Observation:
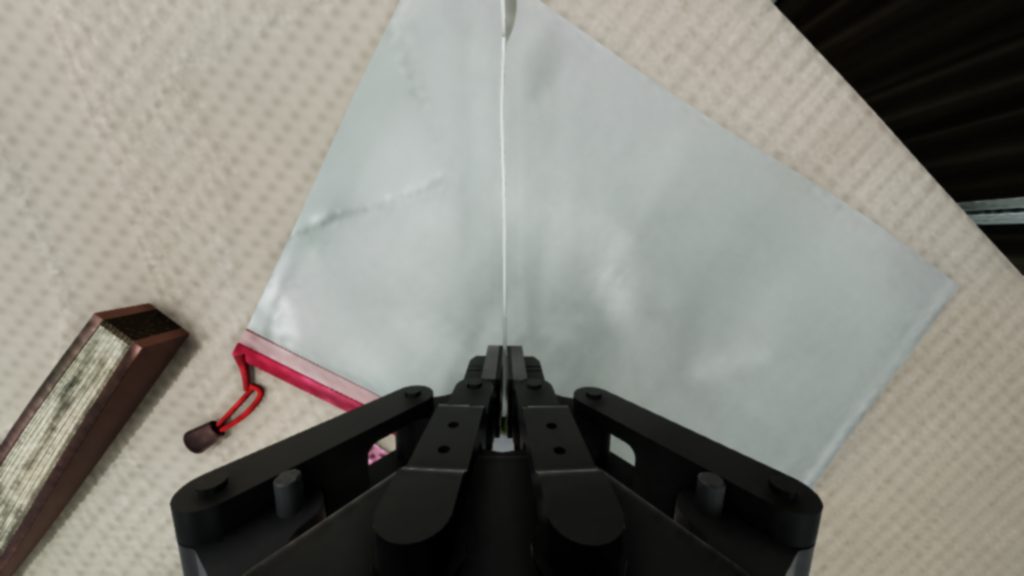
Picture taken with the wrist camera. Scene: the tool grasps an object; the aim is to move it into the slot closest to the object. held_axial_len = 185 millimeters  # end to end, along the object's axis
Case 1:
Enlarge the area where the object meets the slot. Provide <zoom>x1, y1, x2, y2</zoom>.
<zoom>440, 300, 590, 450</zoom>
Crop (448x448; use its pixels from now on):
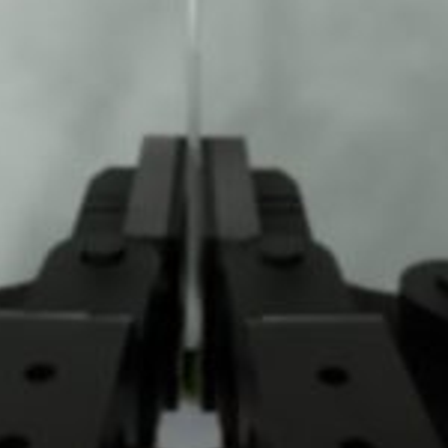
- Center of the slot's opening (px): (189, 367)
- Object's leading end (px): (191, 344)
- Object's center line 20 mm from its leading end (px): (191, 221)
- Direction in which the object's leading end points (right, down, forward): [0.00, 0.99, 0.16]
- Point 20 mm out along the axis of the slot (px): (222, 249)
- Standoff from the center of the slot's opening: 5.0 mm
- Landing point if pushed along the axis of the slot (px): (182, 374)
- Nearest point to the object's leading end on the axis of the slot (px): (197, 338)
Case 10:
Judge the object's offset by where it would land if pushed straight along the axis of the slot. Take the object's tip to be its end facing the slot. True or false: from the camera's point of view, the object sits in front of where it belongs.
True
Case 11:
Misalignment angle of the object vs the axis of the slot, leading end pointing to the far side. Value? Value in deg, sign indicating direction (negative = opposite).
4
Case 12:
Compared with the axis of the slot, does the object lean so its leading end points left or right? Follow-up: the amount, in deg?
14° right
